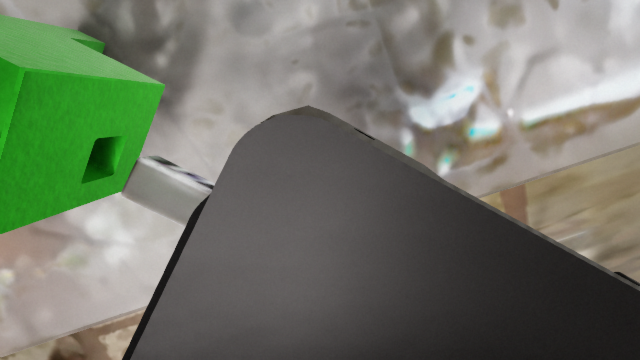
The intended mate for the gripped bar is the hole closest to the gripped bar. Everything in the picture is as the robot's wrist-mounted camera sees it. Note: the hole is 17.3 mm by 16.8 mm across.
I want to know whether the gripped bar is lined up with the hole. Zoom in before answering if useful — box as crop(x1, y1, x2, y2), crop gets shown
crop(10, 80, 180, 250)
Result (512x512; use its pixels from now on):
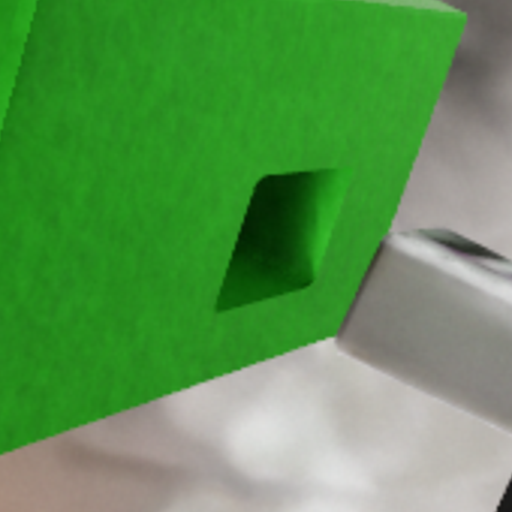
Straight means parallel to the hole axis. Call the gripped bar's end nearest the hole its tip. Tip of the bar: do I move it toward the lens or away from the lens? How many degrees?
Away from the lens, 7°
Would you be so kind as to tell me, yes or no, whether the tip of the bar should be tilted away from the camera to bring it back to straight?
Yes
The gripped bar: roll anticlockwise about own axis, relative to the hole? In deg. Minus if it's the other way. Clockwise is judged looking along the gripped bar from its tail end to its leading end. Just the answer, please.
-8
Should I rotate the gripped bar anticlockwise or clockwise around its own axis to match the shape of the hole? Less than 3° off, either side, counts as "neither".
Anticlockwise
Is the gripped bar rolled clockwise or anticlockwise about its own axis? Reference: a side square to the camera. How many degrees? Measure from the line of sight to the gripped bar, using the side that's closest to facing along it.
Anticlockwise, 16°
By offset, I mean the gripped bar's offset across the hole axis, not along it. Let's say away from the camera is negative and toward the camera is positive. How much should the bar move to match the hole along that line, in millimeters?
-3 mm
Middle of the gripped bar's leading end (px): x=385, y=282
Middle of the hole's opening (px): x=287, y=235
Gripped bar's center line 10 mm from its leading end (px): x=467, y=321
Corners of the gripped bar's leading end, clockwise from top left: x=383, y=227, x=438, y=220, x=386, y=330, x=325, y=351
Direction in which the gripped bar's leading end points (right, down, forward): [-0.89, -0.45, -0.11]
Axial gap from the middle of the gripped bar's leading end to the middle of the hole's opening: 14 mm
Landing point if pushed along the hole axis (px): x=276, y=228
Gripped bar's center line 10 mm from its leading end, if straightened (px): x=464, y=321
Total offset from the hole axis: 3 mm
